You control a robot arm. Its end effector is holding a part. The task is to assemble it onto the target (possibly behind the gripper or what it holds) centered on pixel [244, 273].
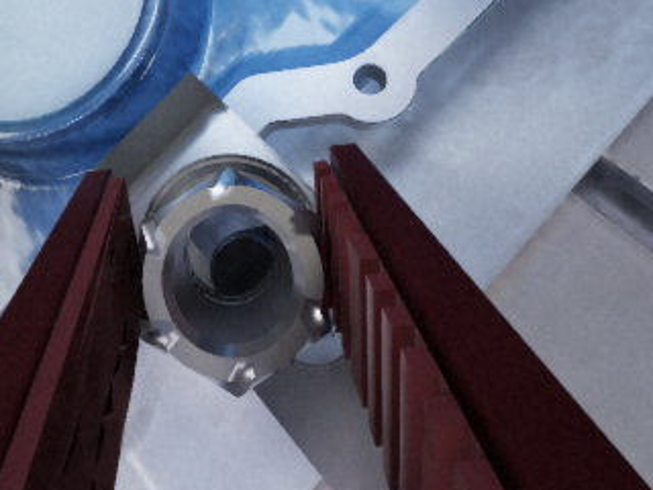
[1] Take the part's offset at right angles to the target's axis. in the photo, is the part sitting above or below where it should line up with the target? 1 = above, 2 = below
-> 1

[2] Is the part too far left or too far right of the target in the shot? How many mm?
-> Left, 1.4 mm

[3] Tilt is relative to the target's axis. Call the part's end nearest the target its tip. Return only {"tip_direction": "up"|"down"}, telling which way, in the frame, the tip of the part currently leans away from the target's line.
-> {"tip_direction": "up"}

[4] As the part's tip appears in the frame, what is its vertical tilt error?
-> Tip tilted up

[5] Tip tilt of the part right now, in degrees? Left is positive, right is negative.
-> +11°

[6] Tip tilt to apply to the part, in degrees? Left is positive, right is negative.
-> -11°
